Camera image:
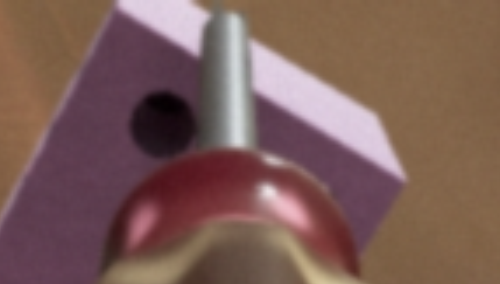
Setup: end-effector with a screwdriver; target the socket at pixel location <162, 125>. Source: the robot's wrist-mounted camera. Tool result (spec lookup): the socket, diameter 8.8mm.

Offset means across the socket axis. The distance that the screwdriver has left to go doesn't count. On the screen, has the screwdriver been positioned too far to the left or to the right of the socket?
It has been positioned too far to the right.

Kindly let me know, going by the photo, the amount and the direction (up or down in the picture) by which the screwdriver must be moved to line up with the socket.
Down, 15 mm

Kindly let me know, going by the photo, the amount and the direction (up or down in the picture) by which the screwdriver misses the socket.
Up, 15 mm

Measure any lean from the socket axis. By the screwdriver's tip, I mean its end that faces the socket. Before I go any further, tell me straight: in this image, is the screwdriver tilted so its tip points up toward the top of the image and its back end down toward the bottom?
Yes

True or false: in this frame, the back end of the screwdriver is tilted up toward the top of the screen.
False
